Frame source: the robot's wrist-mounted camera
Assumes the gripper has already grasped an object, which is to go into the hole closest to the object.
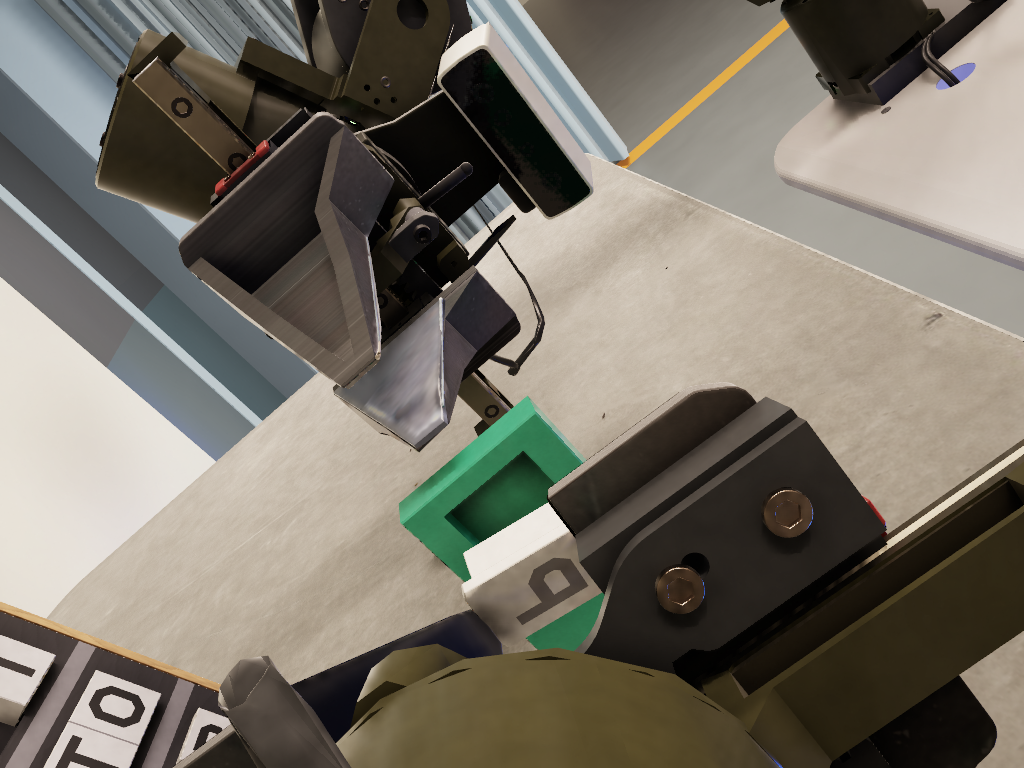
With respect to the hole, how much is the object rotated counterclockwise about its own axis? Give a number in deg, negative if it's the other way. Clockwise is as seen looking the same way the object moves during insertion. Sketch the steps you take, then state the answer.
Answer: Across its leading end, its midline runs from [484, 581] to [572, 529]
Matched to the hole, that would run from [489, 585] to [567, 524]
So it's rolled about 10° clockwise
Answer: -10
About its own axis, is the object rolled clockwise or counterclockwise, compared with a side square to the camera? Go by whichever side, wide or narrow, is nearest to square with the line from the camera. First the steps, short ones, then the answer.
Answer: Across its leading end, its midline runs from [484, 581] to [572, 529]
Square to the camera, that would run from [481, 576] to [574, 534]
So it's rolled about 9° counterclockwise
Answer: Counterclockwise
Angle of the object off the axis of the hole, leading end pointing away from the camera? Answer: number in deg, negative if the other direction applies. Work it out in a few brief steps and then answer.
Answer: If it were straight, the object would be seen about 33° from end-on
It's seen about 45° from end-on
Its back end leans 45 - 33 = 12° away from the camera, so its leading end points toward the camera
Answer: -12
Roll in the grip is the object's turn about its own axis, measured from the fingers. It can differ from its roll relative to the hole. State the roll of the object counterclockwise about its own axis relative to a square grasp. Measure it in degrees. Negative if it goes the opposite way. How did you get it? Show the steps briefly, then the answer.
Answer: Across its leading end, its midline runs from [484, 581] to [572, 529]
Square in the fingers, that would run from [488, 584] to [569, 525]
So it's rolled about 7° clockwise
Answer: -7
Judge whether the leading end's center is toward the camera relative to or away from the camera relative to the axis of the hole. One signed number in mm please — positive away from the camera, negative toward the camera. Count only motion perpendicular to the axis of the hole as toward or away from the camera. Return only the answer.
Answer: -3.6
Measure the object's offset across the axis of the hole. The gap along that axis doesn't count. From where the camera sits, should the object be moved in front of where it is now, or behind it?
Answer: behind
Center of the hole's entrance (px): [514, 515]
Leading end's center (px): [528, 555]
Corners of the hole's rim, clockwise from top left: [443, 516], [523, 450], [584, 514], [506, 577]
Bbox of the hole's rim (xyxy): [443, 450, 584, 577]
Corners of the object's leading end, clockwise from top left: [462, 552], [552, 499], [590, 557], [506, 607]
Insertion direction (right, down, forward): [-0.16, -0.35, 0.92]
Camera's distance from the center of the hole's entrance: 21.9 cm
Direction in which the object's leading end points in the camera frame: [-0.27, -0.49, 0.82]
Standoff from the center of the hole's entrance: 24.3 mm
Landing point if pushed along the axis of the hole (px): [511, 504]
